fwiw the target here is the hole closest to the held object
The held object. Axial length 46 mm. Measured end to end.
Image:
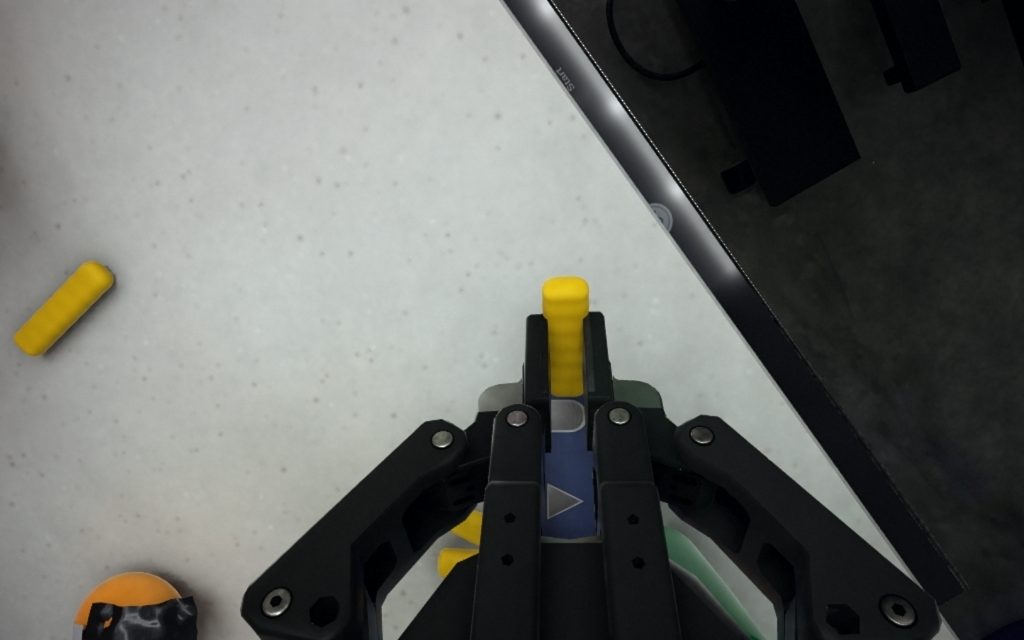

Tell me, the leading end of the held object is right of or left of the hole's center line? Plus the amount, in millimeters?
right, 2.9 mm
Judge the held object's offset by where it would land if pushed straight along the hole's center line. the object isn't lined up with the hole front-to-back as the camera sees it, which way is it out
back, away from the camera
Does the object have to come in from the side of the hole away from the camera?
Yes
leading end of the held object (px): (566, 390)
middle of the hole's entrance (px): (558, 415)
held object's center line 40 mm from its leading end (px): (565, 296)
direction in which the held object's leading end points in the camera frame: [0.07, 0.76, 0.65]
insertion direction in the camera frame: [0.05, 0.76, 0.65]
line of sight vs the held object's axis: 43°
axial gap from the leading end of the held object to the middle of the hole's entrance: 10.1 mm
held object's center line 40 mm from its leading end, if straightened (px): (567, 296)
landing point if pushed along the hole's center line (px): (566, 410)
